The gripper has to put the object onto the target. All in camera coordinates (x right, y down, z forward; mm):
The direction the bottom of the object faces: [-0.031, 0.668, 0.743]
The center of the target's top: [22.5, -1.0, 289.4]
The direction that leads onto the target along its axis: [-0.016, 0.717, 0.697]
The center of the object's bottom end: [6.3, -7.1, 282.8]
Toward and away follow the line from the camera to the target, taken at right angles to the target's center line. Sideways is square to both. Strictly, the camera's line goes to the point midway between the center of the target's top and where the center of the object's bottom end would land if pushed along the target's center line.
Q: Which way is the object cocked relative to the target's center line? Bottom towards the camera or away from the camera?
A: away

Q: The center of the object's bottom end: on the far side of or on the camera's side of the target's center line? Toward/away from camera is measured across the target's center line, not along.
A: camera's side

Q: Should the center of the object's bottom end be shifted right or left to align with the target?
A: right

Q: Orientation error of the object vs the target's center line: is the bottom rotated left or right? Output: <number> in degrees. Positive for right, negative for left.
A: -1.2
